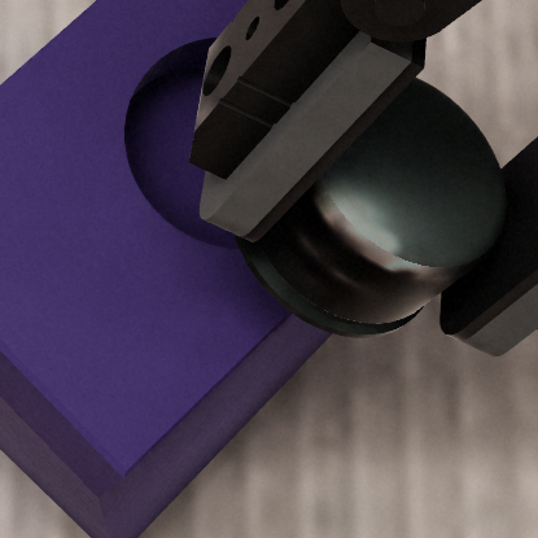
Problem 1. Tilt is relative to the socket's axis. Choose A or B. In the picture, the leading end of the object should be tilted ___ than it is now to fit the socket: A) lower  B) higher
B

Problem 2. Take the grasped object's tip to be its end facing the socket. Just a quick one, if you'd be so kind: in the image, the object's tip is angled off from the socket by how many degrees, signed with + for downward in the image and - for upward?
+12°

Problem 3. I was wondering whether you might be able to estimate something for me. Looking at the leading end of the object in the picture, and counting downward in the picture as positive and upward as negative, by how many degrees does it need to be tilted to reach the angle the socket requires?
-12°

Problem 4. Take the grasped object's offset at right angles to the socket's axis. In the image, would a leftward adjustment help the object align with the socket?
Yes

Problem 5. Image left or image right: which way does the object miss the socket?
Image right

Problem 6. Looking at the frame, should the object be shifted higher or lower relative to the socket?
Higher

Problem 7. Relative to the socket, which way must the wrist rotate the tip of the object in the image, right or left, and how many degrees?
Right, 15 degrees
